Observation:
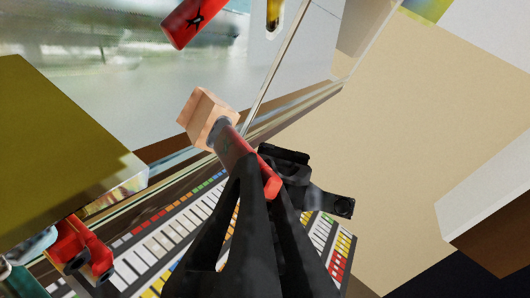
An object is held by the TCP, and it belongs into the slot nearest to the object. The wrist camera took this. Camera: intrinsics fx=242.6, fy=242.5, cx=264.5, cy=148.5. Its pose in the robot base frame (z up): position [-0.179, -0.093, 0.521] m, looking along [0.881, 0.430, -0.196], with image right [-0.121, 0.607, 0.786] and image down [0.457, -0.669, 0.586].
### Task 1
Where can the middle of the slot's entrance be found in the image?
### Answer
(219, 132)
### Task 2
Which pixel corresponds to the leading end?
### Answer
(222, 138)
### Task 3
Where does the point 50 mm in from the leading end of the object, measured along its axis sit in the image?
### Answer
(246, 169)
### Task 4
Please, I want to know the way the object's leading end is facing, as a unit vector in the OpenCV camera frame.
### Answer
[-0.42, -0.42, 0.81]
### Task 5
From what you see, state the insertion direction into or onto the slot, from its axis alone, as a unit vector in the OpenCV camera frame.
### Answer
[-0.43, -0.41, 0.80]
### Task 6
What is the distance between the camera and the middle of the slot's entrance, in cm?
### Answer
20.9 cm
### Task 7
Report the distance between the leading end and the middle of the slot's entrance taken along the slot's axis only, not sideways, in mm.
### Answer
20.5 mm
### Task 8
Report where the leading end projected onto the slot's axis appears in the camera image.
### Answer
(226, 142)
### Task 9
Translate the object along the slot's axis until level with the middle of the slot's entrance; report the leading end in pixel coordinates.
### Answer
(215, 128)
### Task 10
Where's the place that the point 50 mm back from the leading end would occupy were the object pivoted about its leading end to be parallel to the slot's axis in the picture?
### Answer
(247, 169)
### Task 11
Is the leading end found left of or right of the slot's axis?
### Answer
Left
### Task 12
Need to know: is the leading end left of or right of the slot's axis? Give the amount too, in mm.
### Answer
Left, 2.4 mm
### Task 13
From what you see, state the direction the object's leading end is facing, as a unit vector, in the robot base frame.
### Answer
[0.57, 0.37, -0.73]
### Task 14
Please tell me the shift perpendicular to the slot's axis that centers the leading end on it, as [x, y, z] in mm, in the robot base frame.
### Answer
[3.5, 0.5, 3.0]
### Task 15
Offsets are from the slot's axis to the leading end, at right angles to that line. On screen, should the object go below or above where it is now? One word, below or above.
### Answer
below
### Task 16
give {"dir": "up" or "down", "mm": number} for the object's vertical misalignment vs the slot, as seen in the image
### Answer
{"dir": "up", "mm": 3.9}
